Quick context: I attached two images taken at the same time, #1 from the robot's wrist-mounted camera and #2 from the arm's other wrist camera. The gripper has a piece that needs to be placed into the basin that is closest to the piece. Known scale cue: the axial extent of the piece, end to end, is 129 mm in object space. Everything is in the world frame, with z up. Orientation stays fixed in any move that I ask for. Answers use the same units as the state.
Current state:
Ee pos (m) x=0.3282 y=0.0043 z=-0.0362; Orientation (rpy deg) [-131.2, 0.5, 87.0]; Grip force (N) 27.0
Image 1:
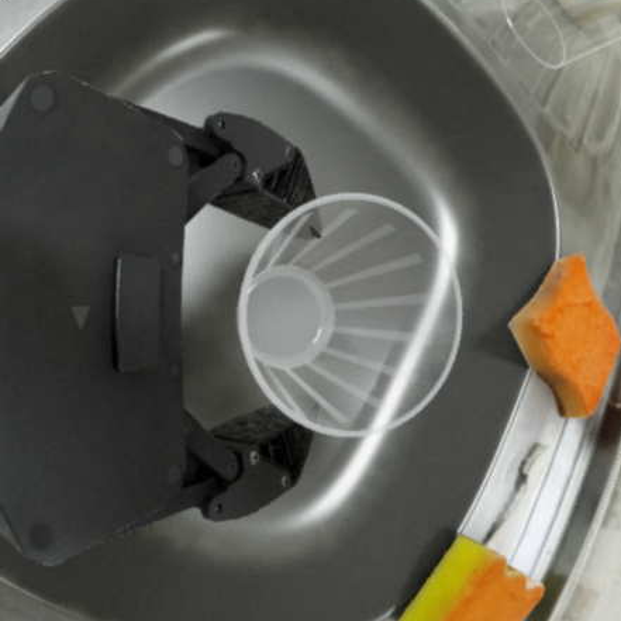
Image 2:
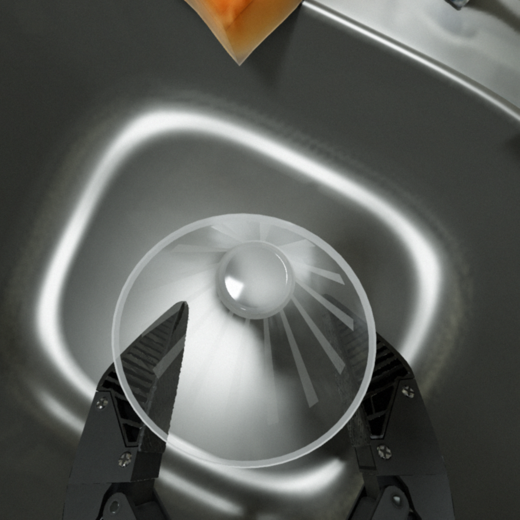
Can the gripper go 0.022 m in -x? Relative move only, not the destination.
x=-0.0220 y=0.0000 z=0.0000
